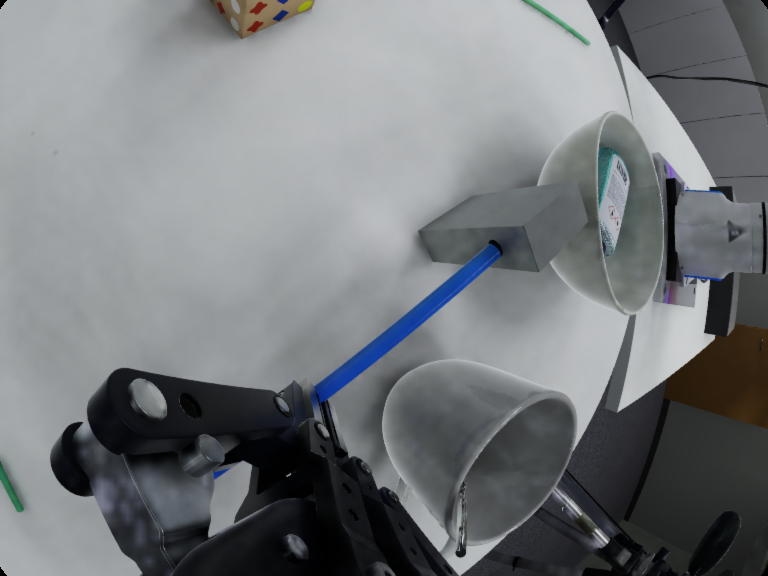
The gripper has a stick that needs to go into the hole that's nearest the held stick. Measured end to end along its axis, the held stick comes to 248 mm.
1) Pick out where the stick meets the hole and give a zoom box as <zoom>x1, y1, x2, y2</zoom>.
<zoom>430, 210, 530, 310</zoom>
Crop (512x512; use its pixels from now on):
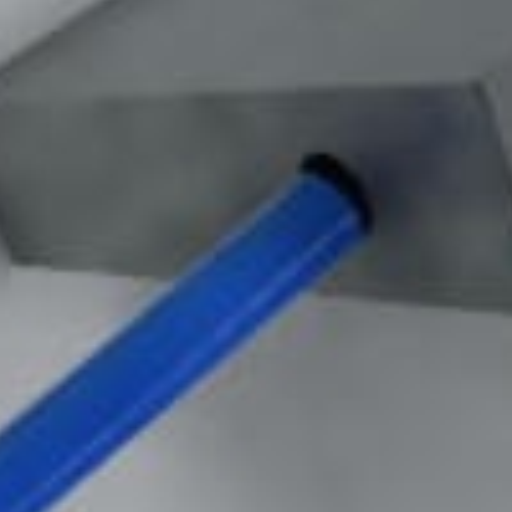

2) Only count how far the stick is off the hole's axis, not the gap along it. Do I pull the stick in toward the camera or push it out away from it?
Push it out away from the camera, 2 mm.

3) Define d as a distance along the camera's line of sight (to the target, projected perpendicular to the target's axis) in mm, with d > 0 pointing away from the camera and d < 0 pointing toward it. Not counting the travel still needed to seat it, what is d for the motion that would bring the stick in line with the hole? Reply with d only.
2

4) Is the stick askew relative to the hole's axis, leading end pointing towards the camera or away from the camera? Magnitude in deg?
Towards, 10.1°

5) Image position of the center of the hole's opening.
[336, 197]

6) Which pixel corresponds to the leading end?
[332, 207]

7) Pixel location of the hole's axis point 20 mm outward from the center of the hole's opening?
[195, 310]

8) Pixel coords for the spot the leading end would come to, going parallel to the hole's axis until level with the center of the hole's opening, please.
[348, 194]
